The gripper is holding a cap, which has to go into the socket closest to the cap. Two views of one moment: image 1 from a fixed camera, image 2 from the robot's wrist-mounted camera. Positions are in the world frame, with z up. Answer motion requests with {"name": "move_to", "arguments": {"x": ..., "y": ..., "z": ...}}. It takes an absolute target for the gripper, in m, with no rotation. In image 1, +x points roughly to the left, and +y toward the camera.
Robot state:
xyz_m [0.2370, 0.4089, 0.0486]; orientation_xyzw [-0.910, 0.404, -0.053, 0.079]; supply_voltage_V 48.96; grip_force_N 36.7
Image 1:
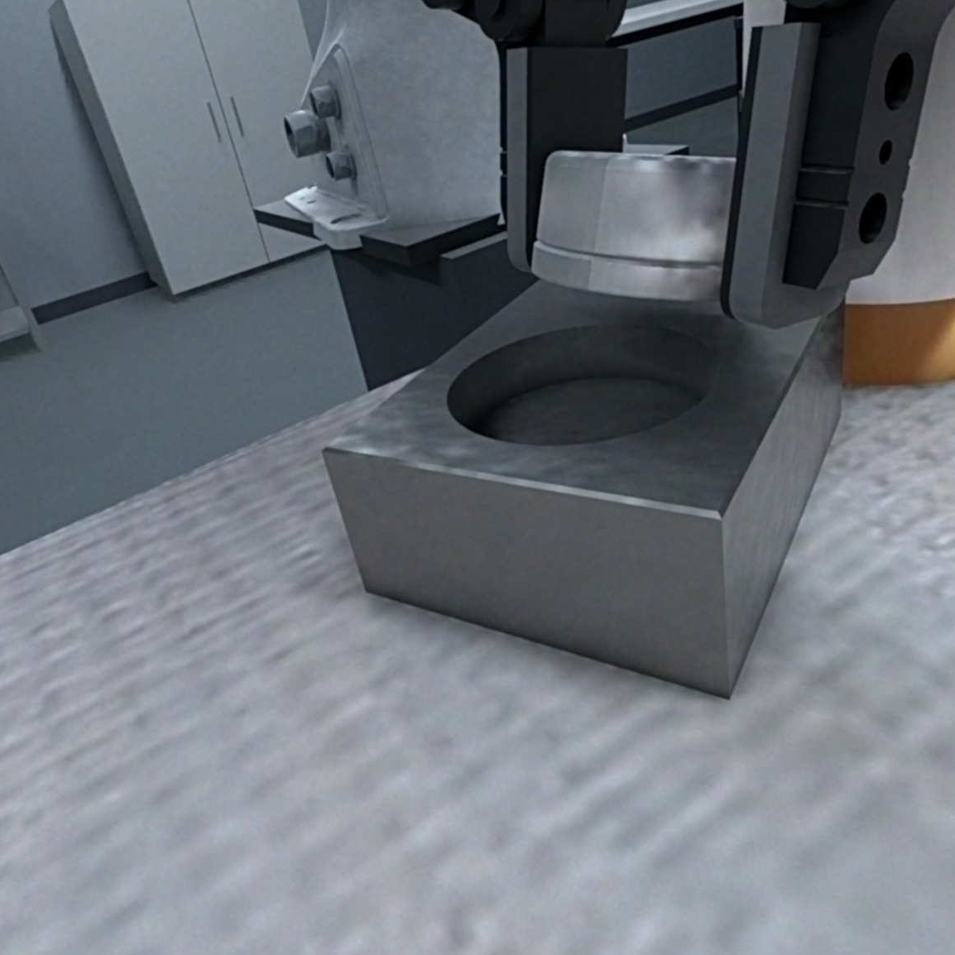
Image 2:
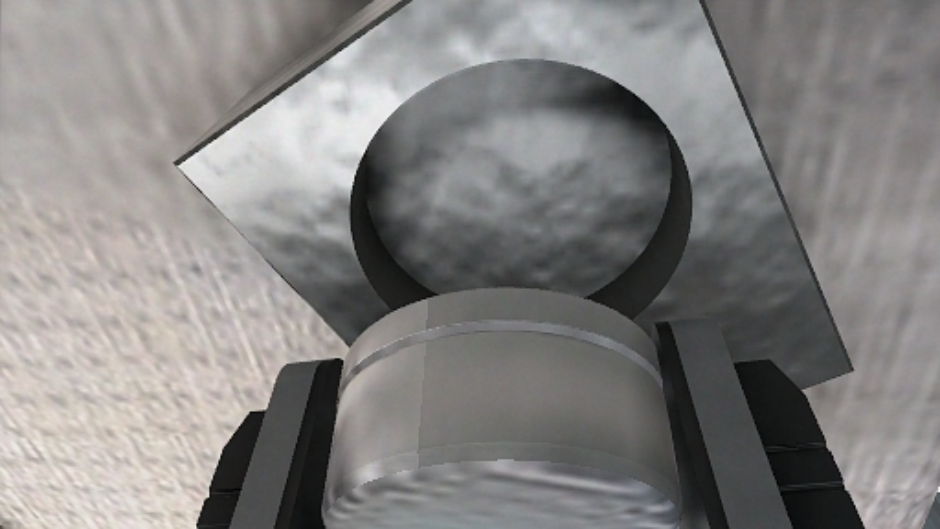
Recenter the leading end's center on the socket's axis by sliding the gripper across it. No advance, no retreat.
{"name": "move_to", "arguments": {"x": 0.2515, "y": 0.4149, "z": 0.0486}}

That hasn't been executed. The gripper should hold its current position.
{"name": "move_to", "arguments": {"x": 0.2370, "y": 0.4089, "z": 0.0486}}
